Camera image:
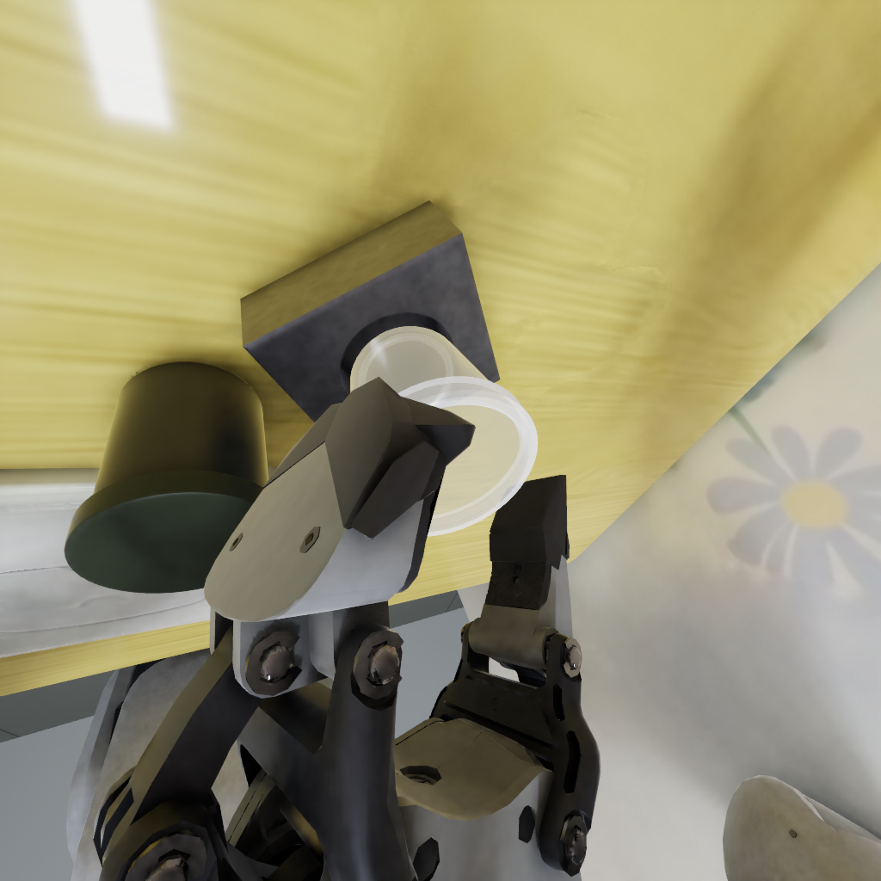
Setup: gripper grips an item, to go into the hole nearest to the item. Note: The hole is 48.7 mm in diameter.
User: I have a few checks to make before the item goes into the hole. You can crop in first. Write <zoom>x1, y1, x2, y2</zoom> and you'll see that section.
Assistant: <zoom>190, 180, 550, 540</zoom>
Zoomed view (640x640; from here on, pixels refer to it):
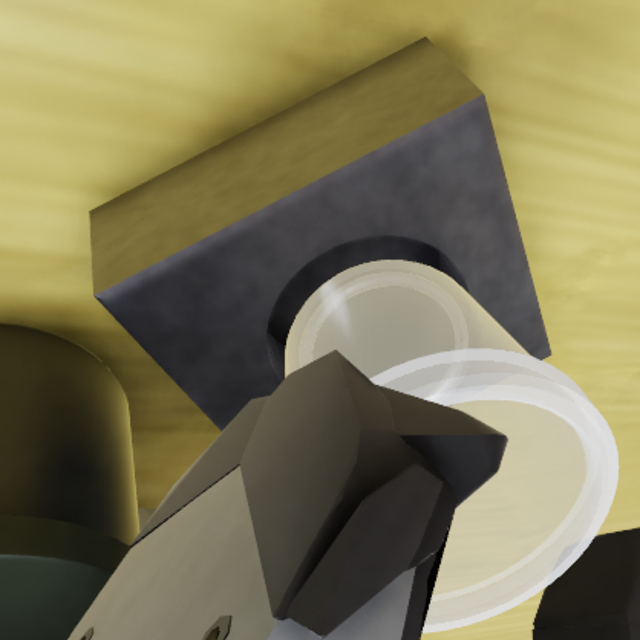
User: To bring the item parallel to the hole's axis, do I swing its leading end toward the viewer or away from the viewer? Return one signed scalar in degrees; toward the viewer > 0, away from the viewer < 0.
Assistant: 8
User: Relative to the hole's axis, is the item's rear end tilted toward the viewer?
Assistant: Yes
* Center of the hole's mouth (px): [373, 332]
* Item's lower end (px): [384, 349]
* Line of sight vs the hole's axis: 39°
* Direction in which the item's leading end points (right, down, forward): [-0.29, -0.62, 0.73]
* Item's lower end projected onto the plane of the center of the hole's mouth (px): [374, 330]
